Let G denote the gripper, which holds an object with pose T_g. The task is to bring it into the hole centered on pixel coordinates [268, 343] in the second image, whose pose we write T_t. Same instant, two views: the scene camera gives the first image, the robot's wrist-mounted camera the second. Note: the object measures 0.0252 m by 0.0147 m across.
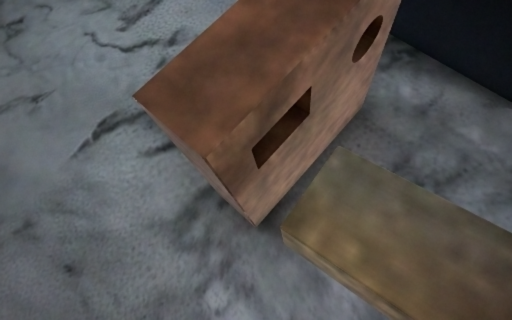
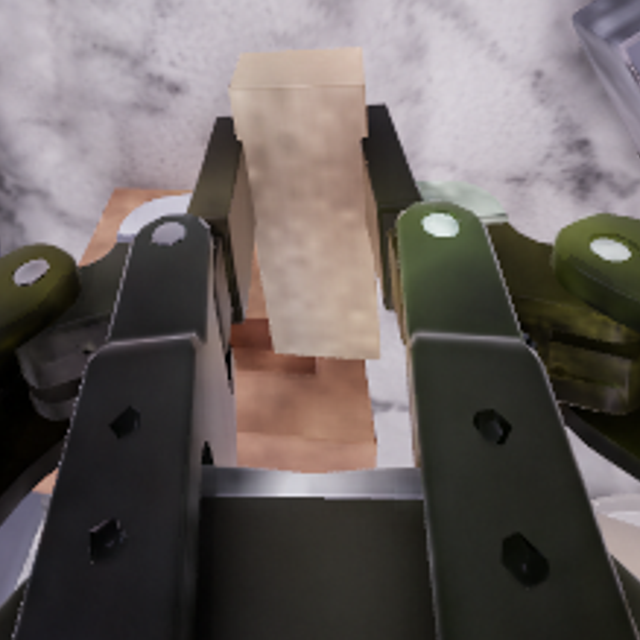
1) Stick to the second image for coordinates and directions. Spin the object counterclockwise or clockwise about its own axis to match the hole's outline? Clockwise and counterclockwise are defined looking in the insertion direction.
Counterclockwise
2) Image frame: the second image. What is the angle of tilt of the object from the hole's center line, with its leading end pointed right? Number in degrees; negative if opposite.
6
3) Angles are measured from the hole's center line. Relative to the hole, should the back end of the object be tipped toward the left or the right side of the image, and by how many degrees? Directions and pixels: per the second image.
Toward the right side, 6 degrees
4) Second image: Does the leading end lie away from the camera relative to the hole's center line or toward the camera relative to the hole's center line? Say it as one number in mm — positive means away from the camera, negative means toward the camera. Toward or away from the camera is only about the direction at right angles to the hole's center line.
-14.4
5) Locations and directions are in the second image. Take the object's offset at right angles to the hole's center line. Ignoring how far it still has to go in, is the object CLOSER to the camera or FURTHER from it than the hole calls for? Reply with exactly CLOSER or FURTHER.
CLOSER
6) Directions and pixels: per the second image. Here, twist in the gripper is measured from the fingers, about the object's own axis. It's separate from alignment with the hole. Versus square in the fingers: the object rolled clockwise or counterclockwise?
Clockwise
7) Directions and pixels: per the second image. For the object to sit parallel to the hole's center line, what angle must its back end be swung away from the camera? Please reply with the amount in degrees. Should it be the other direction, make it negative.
5
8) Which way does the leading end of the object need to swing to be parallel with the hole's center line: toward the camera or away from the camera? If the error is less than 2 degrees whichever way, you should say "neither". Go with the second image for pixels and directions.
Toward
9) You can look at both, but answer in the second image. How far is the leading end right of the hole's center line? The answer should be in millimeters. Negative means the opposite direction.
15.7
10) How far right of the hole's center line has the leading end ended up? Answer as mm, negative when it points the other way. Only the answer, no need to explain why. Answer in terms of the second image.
15.7
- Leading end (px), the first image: [310, 195]
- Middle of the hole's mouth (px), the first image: [283, 129]
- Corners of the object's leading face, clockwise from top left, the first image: [338, 144], [333, 171], [283, 243], [278, 226]
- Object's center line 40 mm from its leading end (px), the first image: [481, 299]
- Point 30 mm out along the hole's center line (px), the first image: [360, 185]
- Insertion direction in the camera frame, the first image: [-0.73, -0.59, 0.34]
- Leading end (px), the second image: [327, 330]
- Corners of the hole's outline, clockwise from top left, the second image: [223, 316], [316, 320], [319, 374], [216, 368]
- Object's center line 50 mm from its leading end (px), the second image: [309, 170]
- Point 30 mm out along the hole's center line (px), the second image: [267, 261]
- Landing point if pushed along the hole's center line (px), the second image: [325, 395]
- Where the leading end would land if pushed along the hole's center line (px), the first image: [245, 144]
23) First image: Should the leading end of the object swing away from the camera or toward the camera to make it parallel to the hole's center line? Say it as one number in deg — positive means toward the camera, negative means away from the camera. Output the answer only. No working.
3
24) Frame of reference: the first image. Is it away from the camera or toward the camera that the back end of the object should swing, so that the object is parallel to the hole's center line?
Away
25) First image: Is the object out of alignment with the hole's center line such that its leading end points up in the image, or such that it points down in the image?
Down
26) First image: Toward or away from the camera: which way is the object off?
Toward the camera
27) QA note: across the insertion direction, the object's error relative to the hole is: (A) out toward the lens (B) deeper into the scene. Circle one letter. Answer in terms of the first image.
A
